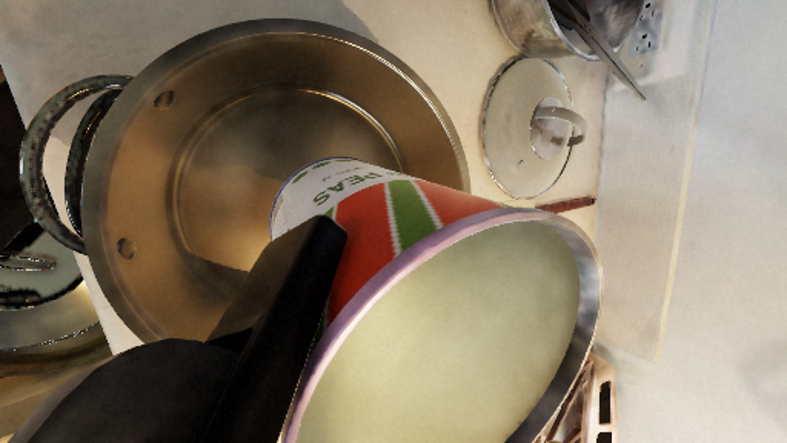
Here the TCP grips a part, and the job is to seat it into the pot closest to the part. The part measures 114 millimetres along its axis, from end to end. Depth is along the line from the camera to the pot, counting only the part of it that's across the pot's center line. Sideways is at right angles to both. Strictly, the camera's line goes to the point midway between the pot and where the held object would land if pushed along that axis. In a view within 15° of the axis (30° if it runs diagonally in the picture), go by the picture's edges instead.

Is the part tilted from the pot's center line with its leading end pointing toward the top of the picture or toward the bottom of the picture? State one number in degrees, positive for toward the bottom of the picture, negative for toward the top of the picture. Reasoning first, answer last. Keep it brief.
Leading end at (341, 223)
50 mm back along its center line: (372, 259)
If it were straight, that would be at (375, 242)
The difference has a component of 16.0 px toward the bottom of the picture
At about 2.48 px/mm, that's 16.0 / 2.48 = 6.5 mm
Its rear end leans asin(6.5 / 50) = 7° that way, so its leading end points toward the top of the picture
Answer: -7
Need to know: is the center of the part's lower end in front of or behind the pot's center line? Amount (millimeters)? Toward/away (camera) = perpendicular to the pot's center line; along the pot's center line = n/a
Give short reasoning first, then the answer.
Leading end at (341, 223), pot at (337, 223)
Gap along the axis ≈ 11.0 mm
Pushed straight in, it lands at (336, 220)
Its miss has a component of 2.4 px toward the viewer
Scale that way ≈ 1.59 px/mm
Offset = 2.4 / 1.59 = 1.5 mm
Answer: in front, 1.5 mm
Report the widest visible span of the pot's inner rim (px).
364 px
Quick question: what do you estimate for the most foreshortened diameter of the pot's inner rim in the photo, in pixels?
345 px
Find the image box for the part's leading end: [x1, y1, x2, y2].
[269, 156, 399, 281]
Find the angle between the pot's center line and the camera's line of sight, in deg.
18°
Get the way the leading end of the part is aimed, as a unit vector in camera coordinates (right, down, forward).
[-0.42, -0.29, 0.86]
